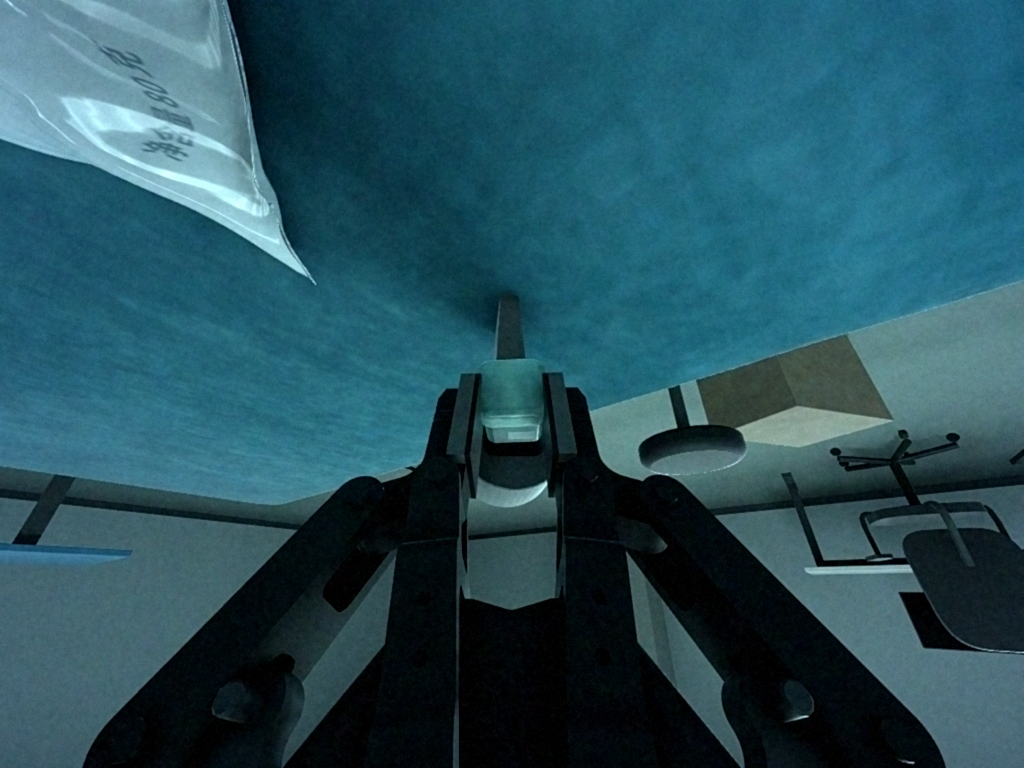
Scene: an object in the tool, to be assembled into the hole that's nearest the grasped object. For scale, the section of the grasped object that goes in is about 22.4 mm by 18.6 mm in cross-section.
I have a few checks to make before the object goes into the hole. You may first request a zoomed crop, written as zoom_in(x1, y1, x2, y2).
zoom_in(450, 380, 580, 510)
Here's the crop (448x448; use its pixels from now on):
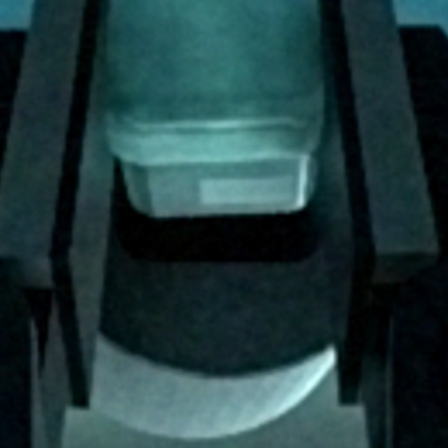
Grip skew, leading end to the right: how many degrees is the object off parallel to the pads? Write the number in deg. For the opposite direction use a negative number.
+1
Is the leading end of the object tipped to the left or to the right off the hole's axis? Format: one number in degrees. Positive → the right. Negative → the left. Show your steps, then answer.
Leading end at [219, 145]
30 mm back along its center line: [211, 27]
If it were straight, that would be at [254, 30]
The difference has a component of 41.7 px to the left
At about 9.72 px/mm, that's 41.7 / 9.72 = 4.3 mm
Its tail end leans asin(4.3 / 30) = 8° that way, so its leading end points to the right
=> +8
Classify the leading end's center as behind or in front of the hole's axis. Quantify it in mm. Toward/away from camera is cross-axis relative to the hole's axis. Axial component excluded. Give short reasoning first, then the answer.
Leading end at [219, 145], hole at [218, 177]
Gap along the axis ≈ 4.4 mm
Pushed straight in, it lands at [215, 159]
Its miss has a component of 16.6 px away from the viewer
Scale that way ≈ 7.33 px/mm
Offset = 16.6 / 7.33 = 2.3 mm
=> behind, 2.3 mm
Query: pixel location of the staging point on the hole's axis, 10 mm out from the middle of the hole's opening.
[228, 146]
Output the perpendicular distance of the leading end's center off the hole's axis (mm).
2.5 mm
